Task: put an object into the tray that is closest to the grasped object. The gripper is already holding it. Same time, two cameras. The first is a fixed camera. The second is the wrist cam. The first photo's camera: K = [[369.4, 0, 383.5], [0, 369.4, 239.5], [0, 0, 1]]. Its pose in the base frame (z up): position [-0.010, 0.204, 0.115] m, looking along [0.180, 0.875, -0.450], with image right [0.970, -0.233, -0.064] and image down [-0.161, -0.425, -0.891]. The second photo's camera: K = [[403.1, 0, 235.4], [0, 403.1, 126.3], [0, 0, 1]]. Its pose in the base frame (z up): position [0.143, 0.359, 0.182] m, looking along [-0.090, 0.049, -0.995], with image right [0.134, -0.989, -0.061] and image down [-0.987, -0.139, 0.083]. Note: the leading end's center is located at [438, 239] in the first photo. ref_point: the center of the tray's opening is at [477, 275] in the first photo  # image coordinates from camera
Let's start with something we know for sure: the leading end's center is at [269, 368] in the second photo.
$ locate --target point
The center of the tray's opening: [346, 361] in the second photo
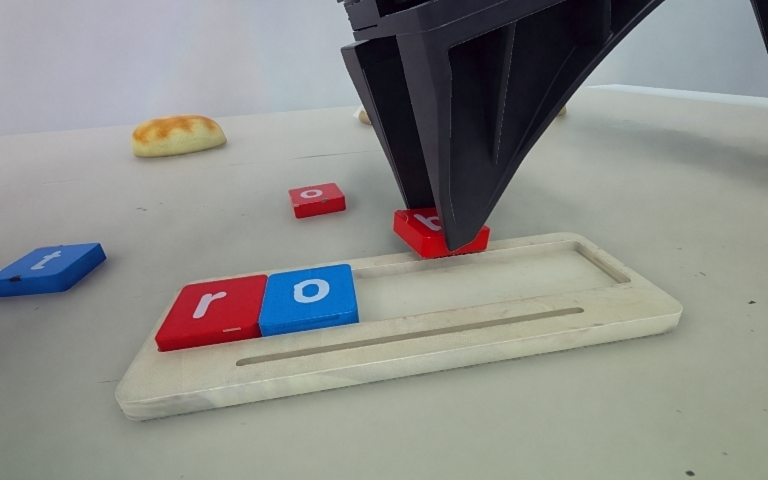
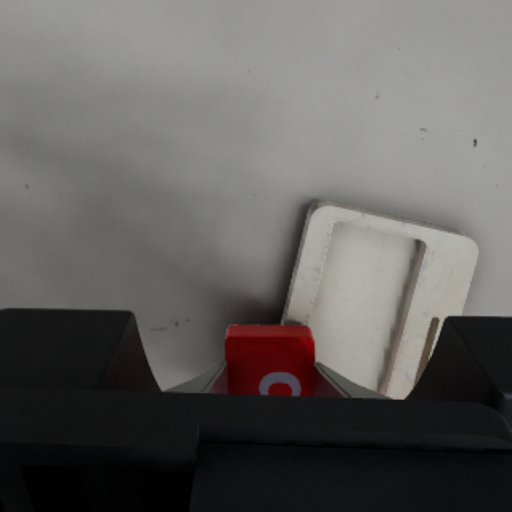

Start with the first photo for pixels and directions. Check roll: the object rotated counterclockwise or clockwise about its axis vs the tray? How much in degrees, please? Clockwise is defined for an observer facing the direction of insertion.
counterclockwise, 14°
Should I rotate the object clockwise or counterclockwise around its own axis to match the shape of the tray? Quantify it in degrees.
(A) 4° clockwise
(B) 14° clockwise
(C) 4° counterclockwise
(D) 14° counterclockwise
B
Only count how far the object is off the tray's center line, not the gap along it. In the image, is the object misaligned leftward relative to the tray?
Yes
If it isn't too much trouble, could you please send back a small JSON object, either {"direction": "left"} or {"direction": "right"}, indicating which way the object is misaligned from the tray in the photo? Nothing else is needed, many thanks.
{"direction": "left"}
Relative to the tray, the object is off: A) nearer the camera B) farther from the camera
B
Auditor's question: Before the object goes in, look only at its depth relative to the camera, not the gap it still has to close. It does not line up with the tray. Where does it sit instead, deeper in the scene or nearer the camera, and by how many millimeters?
Deeper in the scene, 23.6 mm
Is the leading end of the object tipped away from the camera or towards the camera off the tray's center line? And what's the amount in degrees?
towards, 4°
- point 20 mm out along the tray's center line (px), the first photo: [480, 228]
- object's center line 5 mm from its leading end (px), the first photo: [439, 228]
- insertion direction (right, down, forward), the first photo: [0.06, 0.89, 0.45]
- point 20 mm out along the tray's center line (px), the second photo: [359, 402]
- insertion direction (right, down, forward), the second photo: [0.06, -0.08, 0.99]
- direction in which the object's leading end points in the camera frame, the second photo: [0.06, 0.04, 1.00]
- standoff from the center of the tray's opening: 3.4 mm
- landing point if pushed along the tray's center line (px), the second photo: [269, 362]
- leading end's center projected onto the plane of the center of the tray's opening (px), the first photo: [438, 245]
